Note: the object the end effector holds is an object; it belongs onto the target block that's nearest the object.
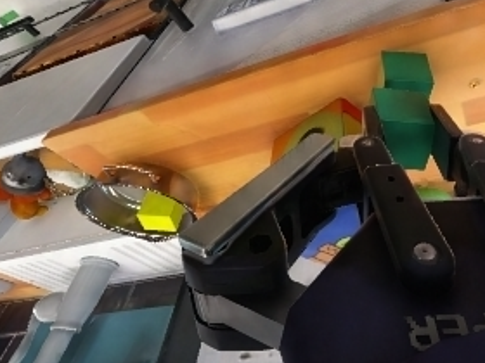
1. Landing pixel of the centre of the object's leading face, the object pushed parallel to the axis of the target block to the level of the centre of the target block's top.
[390, 89]
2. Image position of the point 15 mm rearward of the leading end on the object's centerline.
[398, 128]
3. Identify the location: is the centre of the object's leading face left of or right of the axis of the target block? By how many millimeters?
8.2 mm left
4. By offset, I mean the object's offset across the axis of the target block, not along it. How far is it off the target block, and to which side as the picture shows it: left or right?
8.2 mm to the left
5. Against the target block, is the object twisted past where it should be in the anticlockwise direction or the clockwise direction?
clockwise
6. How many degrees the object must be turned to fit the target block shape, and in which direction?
5.9° counterclockwise
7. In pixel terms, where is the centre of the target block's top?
[405, 99]
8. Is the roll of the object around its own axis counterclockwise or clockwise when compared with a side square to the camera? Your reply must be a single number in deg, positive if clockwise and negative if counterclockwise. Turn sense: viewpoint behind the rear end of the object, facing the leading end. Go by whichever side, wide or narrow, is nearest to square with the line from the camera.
+27.0
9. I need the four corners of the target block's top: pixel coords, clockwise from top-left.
[384, 79], [435, 82], [424, 117], [378, 114]
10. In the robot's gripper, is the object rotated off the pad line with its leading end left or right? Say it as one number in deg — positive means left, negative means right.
+2.2
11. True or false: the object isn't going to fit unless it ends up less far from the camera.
False
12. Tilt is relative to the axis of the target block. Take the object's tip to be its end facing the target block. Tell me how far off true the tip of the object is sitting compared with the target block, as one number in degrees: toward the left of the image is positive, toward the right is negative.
6.2°
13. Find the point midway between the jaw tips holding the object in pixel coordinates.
[401, 120]
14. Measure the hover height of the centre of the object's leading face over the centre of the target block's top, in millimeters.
18.7
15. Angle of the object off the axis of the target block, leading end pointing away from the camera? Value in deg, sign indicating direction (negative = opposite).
+9.9
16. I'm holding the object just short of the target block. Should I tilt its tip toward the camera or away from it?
Toward the camera.
